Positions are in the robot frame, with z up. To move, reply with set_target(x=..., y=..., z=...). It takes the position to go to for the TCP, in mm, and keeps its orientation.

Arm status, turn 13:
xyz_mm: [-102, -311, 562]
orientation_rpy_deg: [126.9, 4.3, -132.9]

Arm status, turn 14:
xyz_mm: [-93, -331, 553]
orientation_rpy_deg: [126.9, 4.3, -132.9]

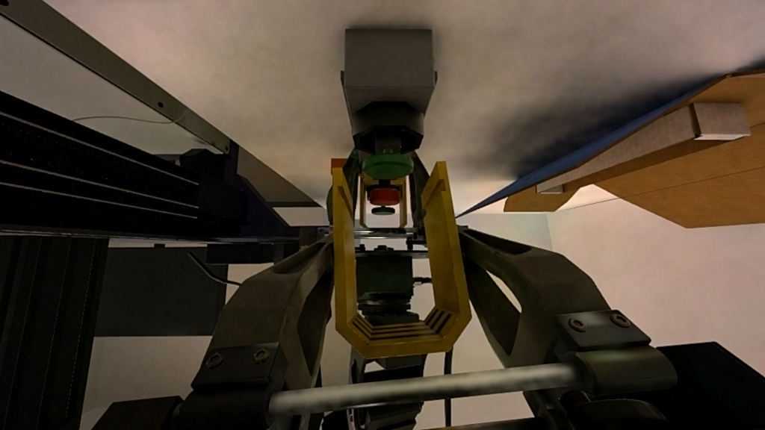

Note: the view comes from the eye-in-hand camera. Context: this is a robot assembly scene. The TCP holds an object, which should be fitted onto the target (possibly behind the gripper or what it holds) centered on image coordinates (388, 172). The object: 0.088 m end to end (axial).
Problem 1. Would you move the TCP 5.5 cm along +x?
set_target(x=-38, y=-331, z=553)
